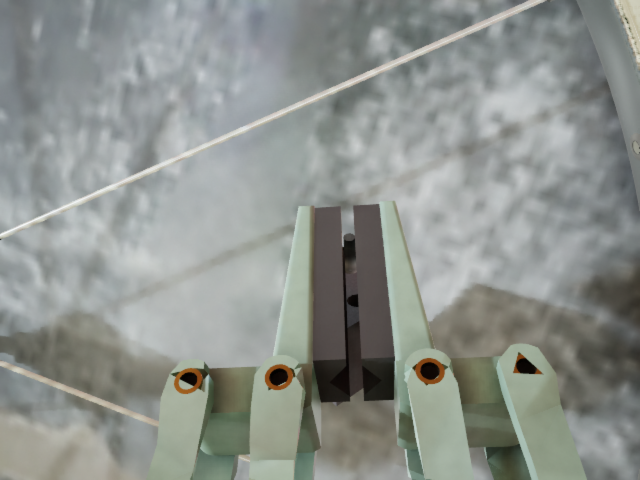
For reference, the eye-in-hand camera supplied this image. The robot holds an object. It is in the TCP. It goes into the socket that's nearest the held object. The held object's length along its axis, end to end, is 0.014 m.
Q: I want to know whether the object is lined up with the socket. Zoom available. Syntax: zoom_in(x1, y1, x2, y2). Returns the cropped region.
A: zoom_in(300, 200, 420, 320)
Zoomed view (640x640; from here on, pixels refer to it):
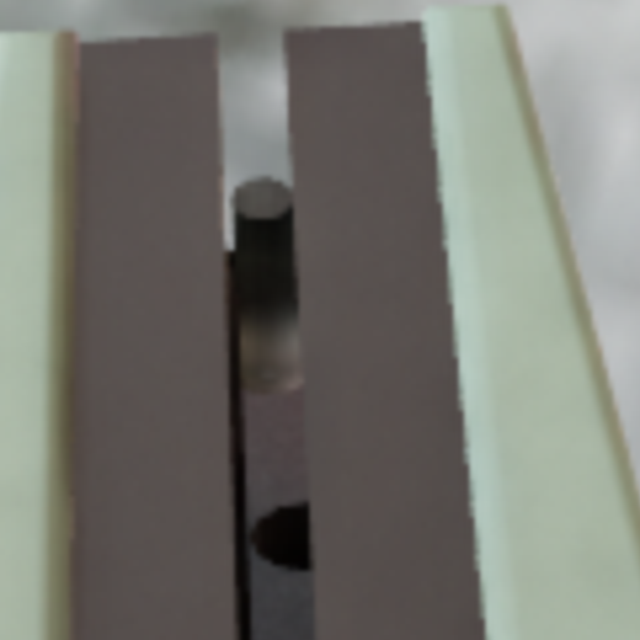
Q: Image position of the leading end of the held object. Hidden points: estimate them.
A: (271, 367)
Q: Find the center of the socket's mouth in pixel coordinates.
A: (307, 536)
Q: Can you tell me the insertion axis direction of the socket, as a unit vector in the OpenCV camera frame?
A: [0.07, 0.87, 0.49]
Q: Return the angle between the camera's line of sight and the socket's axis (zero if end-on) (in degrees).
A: 54°
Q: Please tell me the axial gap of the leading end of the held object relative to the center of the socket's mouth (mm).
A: 10.8 mm
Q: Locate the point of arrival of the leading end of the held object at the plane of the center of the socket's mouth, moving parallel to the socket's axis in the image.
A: (278, 515)
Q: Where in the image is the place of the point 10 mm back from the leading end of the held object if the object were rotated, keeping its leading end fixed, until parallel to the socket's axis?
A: (264, 221)
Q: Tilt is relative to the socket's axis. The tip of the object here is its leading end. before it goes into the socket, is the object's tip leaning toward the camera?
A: no
